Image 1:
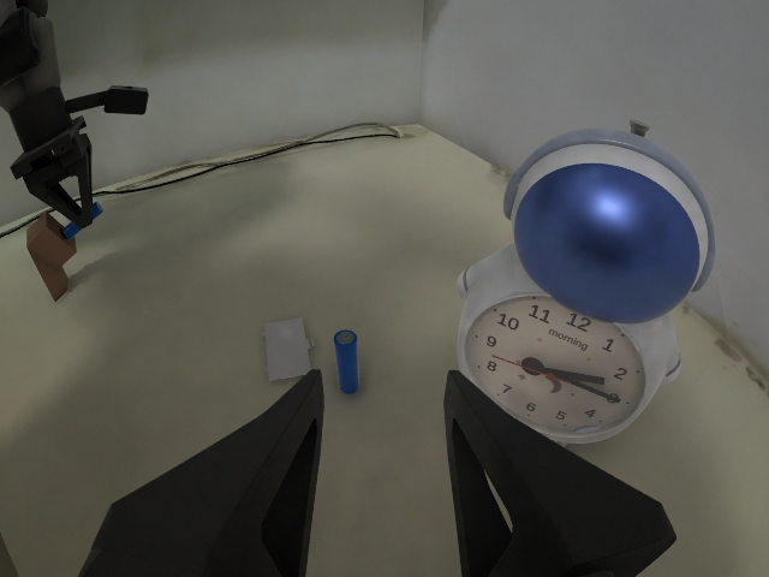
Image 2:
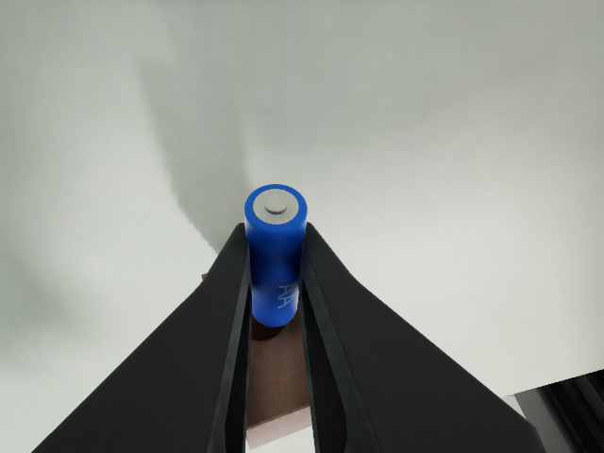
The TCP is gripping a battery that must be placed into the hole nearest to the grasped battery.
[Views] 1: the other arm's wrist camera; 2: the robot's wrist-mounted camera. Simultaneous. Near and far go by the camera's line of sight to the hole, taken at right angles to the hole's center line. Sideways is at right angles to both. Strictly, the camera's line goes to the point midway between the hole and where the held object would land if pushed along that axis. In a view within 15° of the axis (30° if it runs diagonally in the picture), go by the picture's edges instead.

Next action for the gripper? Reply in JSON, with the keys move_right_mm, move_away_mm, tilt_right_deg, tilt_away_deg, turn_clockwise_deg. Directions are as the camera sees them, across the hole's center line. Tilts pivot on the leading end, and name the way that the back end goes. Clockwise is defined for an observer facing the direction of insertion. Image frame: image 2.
{"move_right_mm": -3.8, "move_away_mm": -1.8, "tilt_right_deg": 0, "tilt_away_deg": -2, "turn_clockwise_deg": 0}

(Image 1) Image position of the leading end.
[66, 234]

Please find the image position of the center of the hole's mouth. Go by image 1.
[63, 233]

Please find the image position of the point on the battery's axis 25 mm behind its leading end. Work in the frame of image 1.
[82, 220]

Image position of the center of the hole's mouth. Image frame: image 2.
[261, 317]

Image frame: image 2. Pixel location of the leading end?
[273, 306]

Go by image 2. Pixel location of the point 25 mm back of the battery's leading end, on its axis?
[274, 264]

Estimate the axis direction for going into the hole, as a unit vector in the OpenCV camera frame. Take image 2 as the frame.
[-0.06, 0.57, 0.82]

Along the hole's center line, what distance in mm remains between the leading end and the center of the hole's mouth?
3.6 mm

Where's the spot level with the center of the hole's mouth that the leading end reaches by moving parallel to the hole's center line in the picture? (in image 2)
[273, 311]

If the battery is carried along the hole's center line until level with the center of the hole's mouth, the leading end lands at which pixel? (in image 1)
[64, 236]

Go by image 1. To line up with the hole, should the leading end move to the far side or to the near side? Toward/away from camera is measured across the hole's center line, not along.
Far side
